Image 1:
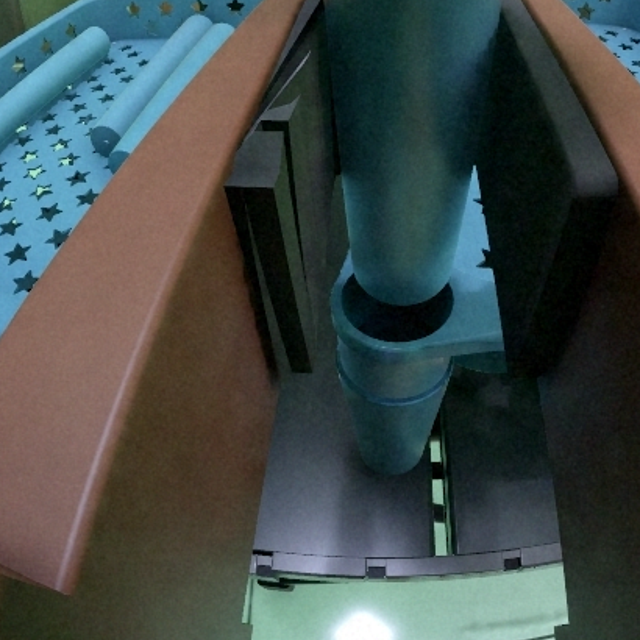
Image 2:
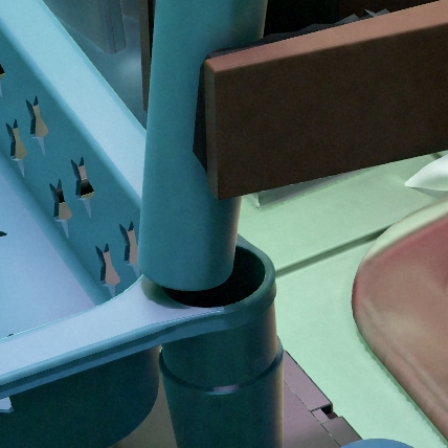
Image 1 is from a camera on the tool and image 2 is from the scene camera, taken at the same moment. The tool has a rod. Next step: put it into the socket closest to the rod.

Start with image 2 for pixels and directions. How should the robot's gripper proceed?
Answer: Swing the rod's back end 10.2 deg to the left and 3.8 deg nearer to the camera, pivoting on its lower end. Move the rod 5.0 mm to the right and 1.1 mm further from the camera. Then push it straight in.
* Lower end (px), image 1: [402, 265]
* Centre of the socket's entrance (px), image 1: [397, 296]
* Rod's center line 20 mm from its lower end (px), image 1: [405, 192]
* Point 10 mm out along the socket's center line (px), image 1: [398, 257]
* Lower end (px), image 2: [184, 269]
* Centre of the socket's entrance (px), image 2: [212, 274]
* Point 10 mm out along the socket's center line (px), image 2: [207, 230]
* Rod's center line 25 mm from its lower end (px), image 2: [196, 151]
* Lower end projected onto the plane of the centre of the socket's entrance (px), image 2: [185, 280]
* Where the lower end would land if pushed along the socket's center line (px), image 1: [401, 275]
